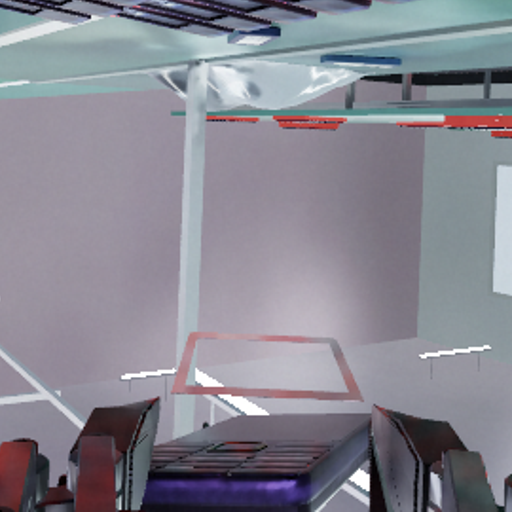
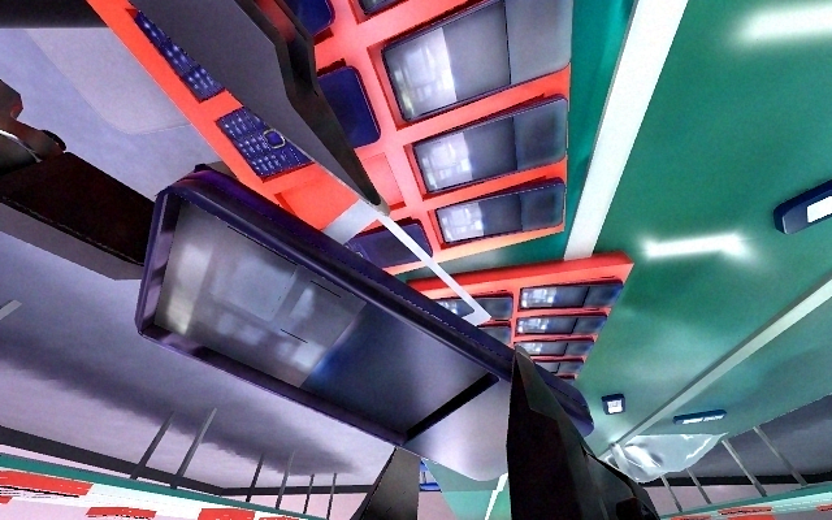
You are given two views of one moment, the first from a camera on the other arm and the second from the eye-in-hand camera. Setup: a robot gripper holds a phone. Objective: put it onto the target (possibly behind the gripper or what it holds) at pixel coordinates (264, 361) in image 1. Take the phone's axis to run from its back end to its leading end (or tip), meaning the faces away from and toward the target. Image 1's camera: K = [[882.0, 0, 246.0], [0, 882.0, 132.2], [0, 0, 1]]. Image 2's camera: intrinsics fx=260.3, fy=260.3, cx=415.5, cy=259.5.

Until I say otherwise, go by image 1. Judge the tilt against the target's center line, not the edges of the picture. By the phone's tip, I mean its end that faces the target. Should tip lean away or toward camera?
toward
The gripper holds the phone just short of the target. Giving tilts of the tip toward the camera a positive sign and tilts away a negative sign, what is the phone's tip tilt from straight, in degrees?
-12°
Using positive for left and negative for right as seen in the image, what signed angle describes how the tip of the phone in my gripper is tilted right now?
5°
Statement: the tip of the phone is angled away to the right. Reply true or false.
false
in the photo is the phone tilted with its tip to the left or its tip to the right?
left
